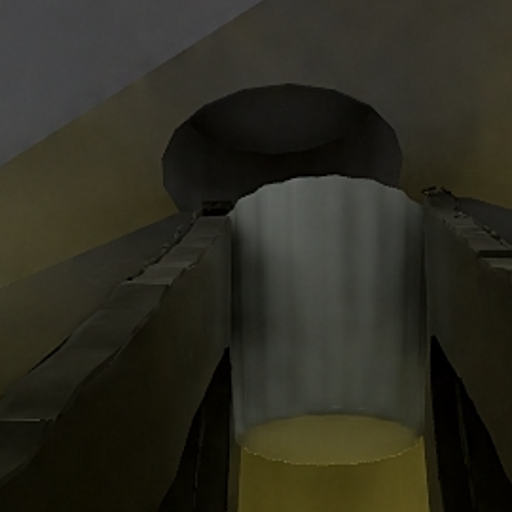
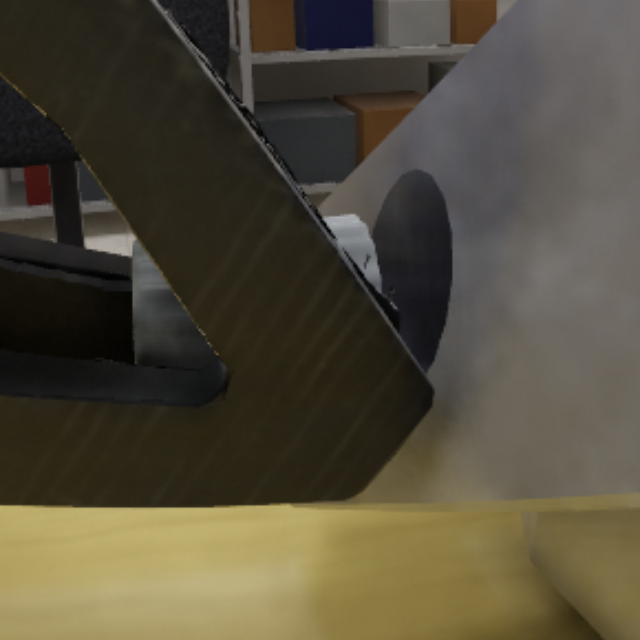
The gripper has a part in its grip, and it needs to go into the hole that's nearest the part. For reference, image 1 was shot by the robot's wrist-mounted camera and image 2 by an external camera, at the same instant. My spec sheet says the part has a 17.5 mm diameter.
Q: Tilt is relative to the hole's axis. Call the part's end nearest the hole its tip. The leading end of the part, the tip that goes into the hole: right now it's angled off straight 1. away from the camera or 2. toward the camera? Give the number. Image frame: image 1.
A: 2

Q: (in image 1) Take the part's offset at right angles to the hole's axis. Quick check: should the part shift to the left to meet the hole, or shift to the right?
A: It should shift to the left.

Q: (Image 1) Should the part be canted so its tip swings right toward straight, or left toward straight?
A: Left

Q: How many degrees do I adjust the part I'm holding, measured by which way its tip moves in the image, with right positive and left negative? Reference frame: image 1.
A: -4°

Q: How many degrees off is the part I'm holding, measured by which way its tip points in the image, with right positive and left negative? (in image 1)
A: 4°

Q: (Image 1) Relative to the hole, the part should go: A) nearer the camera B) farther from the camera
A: A

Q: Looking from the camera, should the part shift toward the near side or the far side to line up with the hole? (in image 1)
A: Near side

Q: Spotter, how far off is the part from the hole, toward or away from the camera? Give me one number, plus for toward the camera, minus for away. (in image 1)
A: -2 mm
